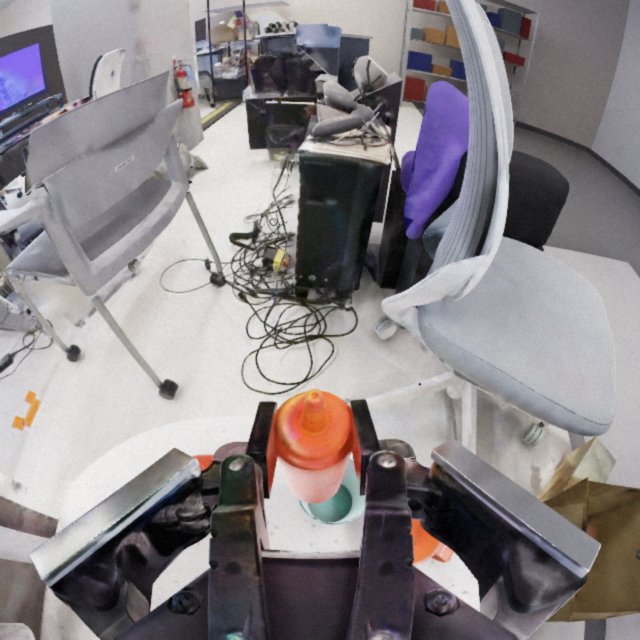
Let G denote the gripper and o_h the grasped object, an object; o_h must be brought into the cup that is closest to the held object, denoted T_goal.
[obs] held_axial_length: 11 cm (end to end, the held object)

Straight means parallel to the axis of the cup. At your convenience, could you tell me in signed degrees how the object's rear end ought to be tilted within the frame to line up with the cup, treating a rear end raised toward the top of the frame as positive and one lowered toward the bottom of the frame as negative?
+2.9°
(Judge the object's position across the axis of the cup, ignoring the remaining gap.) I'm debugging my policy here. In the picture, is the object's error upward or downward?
Upward
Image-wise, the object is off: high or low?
High
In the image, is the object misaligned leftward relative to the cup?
Yes
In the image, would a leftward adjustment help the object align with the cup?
No
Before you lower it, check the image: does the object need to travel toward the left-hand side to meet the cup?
No
